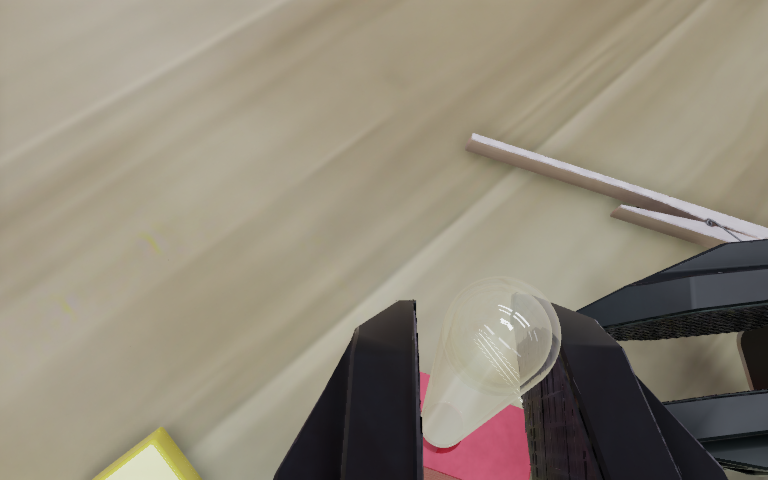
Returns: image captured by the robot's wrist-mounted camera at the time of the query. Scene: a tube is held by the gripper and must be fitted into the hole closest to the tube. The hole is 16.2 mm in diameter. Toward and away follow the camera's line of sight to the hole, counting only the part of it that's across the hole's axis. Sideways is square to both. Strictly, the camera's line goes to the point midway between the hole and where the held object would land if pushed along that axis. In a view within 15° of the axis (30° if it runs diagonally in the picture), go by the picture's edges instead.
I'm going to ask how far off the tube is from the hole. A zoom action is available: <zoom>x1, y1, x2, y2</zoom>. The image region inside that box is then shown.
<zoom>370, 290, 560, 480</zoom>
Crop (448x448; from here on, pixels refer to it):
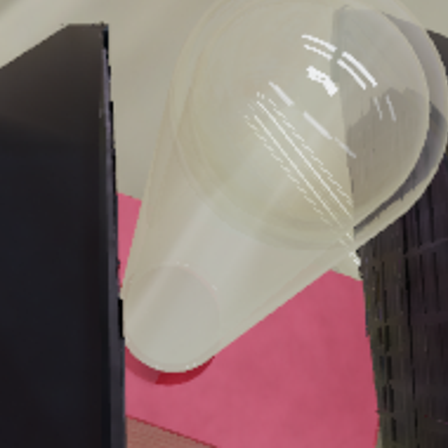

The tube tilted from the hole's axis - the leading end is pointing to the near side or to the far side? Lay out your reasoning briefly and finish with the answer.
If it were straight, the tube would be seen about 18° from end-on
It's seen about 5° from end-on
Its tail end leans 18 - 5 = 13° to the near side, so its leading end points to the far side
=> Far side
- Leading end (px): [171, 314]
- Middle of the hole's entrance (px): [164, 324]
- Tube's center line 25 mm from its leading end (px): [181, 299]
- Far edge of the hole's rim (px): [214, 299]
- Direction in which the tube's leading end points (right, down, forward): [0.04, 0.33, 0.94]
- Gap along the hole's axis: 4.4 mm
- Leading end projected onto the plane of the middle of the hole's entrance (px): [163, 319]
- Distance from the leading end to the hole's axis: 0.7 mm
